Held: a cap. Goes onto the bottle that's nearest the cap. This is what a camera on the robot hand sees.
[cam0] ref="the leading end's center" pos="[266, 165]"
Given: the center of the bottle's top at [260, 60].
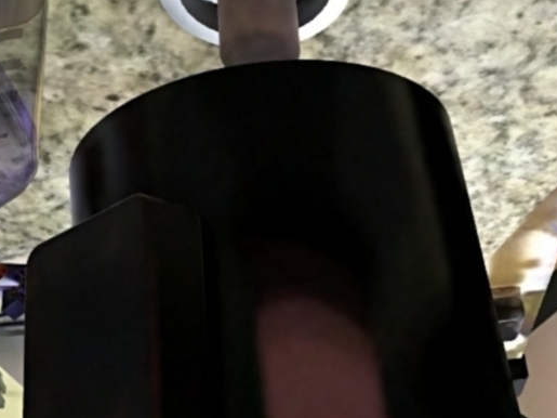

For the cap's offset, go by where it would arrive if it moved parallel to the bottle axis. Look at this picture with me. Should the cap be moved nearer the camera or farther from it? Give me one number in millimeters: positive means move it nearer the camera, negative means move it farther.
-1.8 mm
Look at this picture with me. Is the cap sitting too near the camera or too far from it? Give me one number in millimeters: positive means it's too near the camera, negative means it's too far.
+1.8 mm
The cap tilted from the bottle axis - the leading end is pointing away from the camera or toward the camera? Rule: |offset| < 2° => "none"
toward
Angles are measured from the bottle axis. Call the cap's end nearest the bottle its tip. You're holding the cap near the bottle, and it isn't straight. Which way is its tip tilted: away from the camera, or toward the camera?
toward
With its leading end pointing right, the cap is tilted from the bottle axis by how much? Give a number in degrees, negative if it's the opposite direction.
-4
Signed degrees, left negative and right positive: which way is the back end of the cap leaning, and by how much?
+4°
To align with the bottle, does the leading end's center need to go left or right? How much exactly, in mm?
right, 0.2 mm
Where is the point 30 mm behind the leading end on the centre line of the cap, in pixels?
[297, 379]
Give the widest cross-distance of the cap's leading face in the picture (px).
384 px
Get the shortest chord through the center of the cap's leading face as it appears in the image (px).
179 px
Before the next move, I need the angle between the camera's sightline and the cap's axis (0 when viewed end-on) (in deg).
63°
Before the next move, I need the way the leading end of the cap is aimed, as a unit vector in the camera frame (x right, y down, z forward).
[-0.17, -0.91, 0.39]
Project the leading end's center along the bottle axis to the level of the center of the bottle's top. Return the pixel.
[258, 53]
